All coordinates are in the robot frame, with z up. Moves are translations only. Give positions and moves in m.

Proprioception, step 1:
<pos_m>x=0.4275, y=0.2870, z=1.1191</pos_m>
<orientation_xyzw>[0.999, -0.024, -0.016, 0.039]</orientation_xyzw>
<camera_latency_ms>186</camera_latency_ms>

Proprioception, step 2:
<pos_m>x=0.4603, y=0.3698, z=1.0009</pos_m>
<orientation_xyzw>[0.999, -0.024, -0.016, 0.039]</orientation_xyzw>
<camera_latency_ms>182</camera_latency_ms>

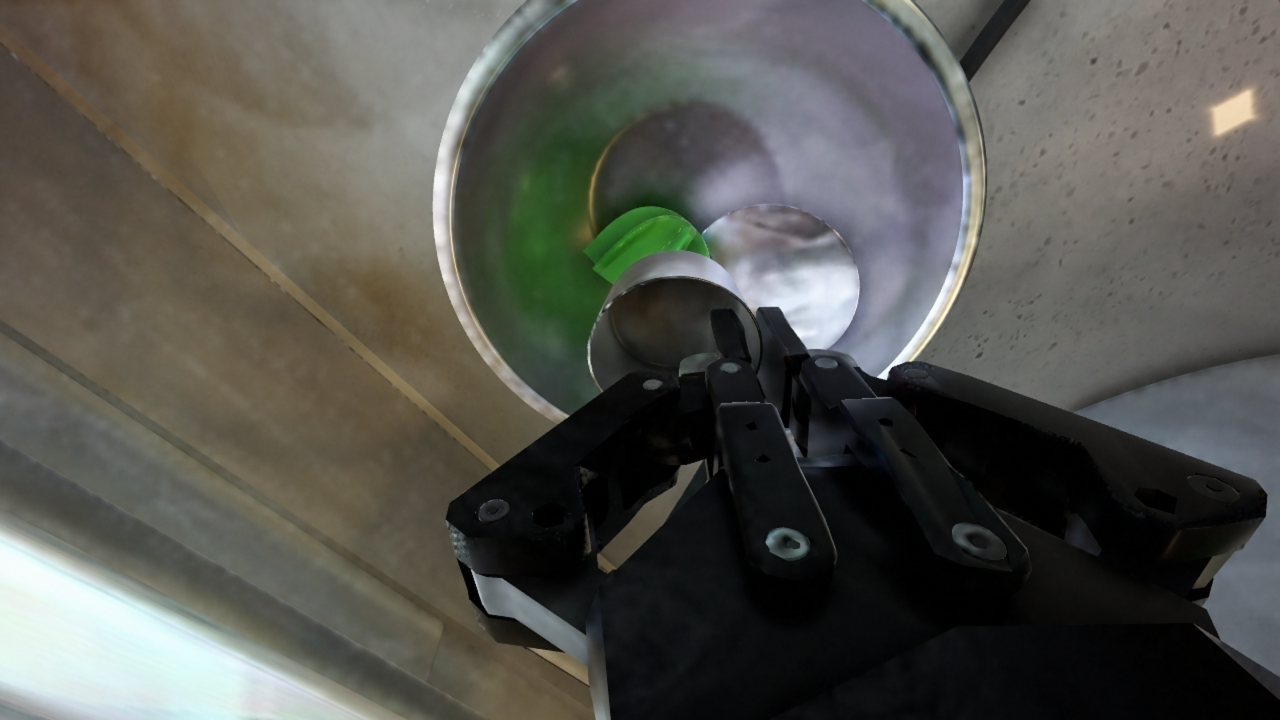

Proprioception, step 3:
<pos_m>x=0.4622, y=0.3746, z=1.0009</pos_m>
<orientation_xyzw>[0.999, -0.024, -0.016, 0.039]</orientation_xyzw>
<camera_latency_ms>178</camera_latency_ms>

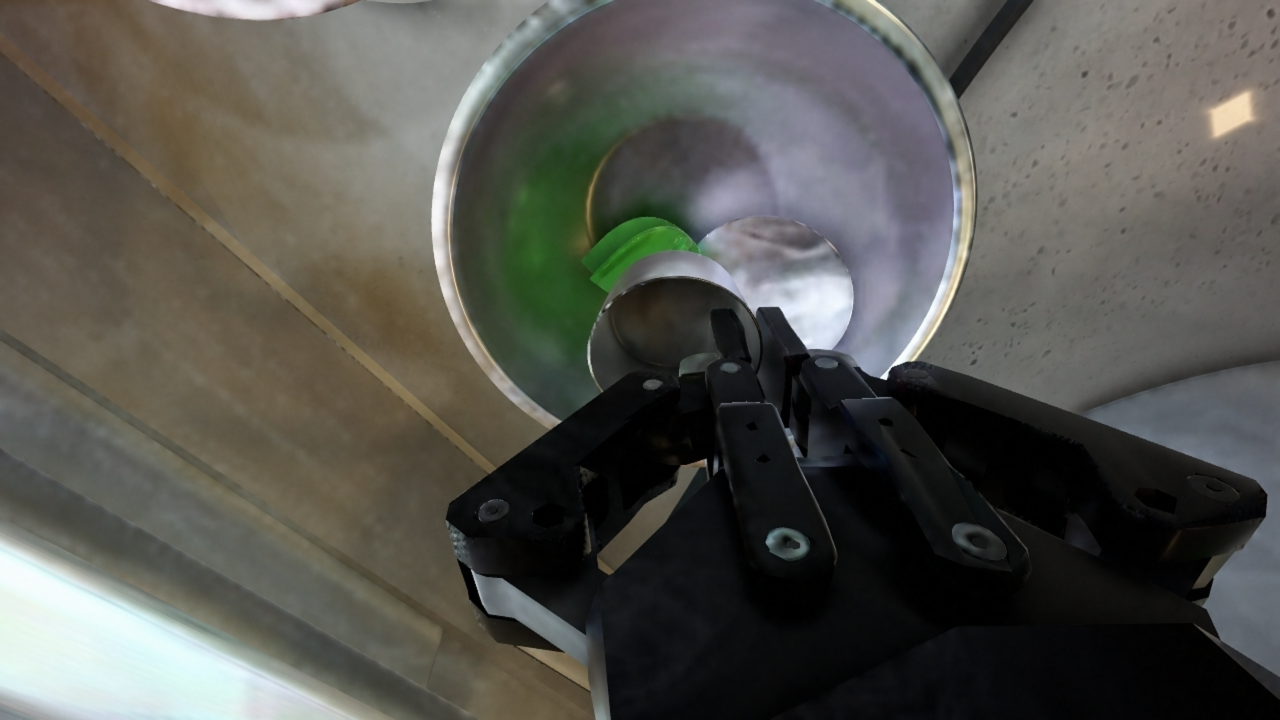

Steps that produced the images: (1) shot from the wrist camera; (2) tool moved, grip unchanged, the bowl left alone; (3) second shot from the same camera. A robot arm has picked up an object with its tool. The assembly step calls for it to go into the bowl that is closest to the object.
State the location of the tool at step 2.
x=0.4603, y=0.3698, z=1.0009
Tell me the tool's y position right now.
0.3746 m
